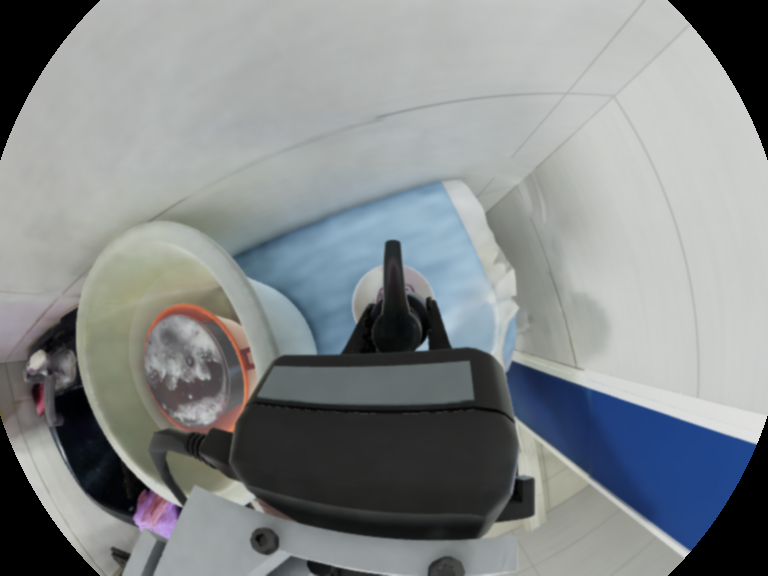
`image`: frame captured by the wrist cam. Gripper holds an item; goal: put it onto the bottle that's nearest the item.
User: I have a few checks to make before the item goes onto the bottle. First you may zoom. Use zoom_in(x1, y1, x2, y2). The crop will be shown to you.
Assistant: zoom_in(330, 270, 460, 400)
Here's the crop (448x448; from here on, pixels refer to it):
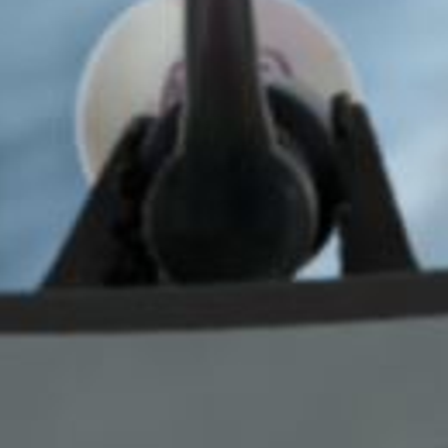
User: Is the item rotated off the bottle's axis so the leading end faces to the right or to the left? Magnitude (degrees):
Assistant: Right, 12°
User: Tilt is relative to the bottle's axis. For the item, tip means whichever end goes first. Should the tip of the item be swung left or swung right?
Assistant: It should be swung left.
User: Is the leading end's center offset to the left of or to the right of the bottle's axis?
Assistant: Right
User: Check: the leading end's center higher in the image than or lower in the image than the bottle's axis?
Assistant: Lower
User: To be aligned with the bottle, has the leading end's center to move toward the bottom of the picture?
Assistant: No
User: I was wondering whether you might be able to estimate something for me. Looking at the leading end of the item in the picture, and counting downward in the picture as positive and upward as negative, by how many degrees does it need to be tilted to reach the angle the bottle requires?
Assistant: +6°
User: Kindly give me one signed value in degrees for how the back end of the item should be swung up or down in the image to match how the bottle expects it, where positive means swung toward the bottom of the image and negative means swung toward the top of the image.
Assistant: -6°
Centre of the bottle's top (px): (232, 112)
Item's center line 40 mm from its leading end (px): (211, 218)
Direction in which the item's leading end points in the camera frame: [0.20, -0.04, 0.98]
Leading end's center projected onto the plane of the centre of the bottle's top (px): (252, 165)
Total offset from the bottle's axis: 9 mm
